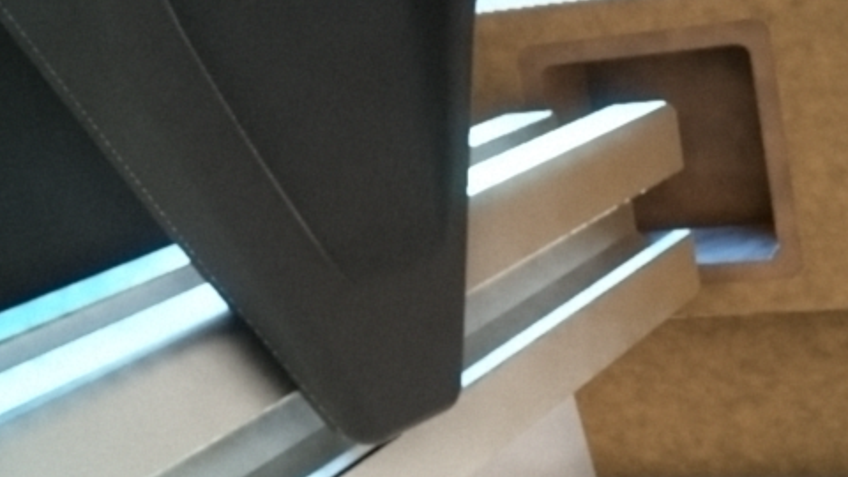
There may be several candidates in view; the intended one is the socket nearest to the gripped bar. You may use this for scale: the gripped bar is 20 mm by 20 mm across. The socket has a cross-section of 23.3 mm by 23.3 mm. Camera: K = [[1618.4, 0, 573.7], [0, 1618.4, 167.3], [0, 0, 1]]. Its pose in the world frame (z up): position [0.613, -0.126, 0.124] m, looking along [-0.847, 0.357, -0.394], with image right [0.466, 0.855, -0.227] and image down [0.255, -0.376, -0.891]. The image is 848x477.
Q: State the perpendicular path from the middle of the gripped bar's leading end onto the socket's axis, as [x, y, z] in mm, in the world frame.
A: [2.5, 3.0, 1.7]
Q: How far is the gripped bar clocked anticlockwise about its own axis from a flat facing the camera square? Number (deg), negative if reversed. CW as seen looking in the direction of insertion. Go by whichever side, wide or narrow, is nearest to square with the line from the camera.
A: -23.5
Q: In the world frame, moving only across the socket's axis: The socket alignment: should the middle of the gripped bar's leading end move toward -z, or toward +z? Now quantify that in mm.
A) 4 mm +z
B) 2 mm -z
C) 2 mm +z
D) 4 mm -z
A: C
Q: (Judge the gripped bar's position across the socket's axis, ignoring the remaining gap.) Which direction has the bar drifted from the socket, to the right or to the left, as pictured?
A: It has drifted to the left.
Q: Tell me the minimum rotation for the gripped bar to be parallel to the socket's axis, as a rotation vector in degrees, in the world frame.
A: [1, 3, 5]
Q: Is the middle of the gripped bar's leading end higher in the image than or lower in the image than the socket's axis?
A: Lower
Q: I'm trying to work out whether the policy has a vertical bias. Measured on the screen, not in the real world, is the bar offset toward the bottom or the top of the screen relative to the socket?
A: Bottom
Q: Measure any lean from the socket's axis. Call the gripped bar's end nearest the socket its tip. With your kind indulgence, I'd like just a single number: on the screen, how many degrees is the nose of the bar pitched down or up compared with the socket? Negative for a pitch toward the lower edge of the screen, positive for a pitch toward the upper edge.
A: -2.2°
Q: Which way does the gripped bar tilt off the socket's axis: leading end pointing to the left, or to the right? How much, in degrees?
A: Right, 5.7°
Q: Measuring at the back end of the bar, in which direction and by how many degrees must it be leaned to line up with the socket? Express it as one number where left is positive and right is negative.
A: -5.7°
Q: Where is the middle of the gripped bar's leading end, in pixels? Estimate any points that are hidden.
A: (597, 205)
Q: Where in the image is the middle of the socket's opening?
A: (658, 161)
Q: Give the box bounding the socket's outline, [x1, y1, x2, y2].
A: [539, 42, 780, 271]
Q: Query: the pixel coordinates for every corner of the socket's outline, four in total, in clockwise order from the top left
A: (539, 66), (748, 42), (780, 257), (574, 271)
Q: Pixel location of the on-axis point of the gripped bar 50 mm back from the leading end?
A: (330, 355)
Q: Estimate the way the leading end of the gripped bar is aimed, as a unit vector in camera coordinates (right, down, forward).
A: [0.41, -0.20, 0.89]
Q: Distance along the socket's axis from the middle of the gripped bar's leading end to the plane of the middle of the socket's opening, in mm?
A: 10 mm
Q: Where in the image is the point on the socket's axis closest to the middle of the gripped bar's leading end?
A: (631, 185)
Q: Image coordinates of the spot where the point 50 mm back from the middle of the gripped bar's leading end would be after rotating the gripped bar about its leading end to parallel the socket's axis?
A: (390, 389)
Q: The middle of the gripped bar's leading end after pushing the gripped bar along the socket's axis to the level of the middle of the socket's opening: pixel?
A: (626, 180)
